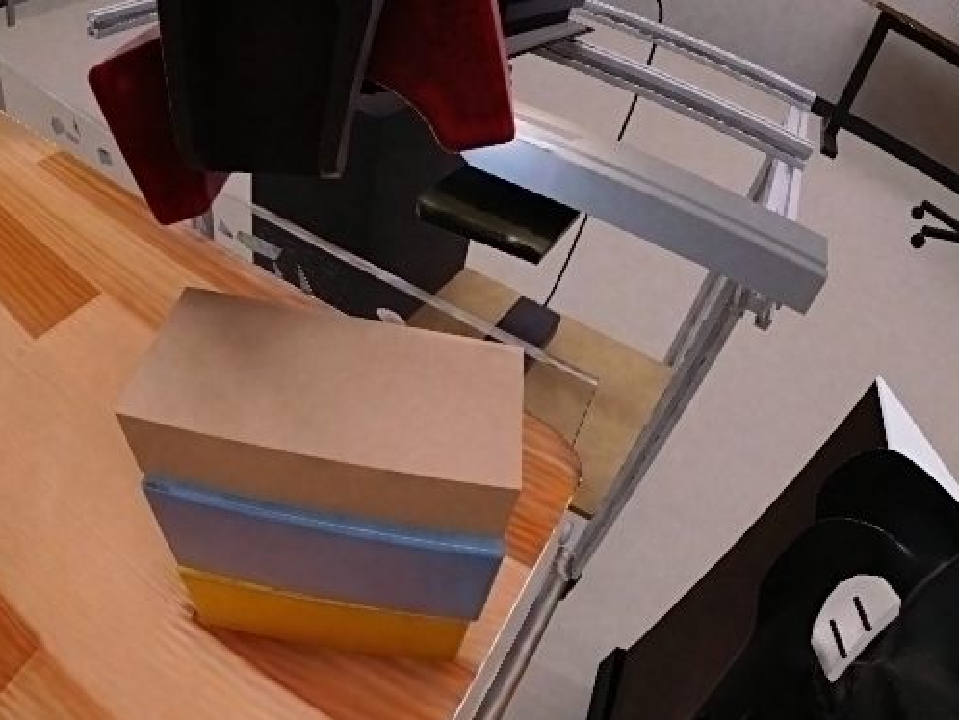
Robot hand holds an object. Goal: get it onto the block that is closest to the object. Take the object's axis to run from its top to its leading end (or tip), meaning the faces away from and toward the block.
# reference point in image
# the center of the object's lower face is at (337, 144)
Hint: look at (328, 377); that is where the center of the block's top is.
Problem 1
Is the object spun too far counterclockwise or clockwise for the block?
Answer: Counterclockwise
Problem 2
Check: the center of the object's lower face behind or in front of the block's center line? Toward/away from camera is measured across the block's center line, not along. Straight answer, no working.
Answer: behind
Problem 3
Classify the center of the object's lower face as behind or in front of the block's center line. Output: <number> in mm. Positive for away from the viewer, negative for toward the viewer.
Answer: 33.3
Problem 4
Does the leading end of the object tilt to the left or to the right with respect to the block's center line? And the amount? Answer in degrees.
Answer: right, 22°
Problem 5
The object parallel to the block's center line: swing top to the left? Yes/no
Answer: no
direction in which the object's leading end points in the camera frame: [0.10, 0.72, 0.69]
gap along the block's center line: 21.1 mm
